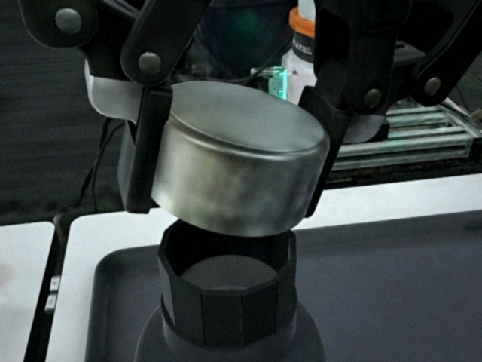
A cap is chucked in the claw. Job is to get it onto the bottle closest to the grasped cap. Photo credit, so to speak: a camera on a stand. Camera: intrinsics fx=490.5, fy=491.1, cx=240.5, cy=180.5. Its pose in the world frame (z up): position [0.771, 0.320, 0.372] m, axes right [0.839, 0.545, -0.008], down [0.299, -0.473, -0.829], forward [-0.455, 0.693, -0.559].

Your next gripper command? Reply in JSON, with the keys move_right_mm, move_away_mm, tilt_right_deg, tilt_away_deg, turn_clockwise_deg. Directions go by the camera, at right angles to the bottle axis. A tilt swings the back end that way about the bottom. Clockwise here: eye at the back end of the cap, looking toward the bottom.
{"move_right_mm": 0.1, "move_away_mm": -3.7, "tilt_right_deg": -14, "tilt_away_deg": -4, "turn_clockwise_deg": 0}
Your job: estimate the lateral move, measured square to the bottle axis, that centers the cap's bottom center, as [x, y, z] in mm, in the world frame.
[2.2, -2.9, 0.0]
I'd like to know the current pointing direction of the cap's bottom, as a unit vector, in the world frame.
[-0.15, -0.20, -0.97]
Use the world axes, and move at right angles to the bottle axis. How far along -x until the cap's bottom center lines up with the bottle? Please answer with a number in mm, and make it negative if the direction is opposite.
-2.2
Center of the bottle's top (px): [228, 244]
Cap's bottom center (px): [226, 186]
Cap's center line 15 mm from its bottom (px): [237, 141]
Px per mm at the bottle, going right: 3.2
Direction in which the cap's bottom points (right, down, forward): [-0.23, 0.85, 0.47]
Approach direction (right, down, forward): [0.01, 0.83, 0.56]
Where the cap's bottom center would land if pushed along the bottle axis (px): [227, 236]
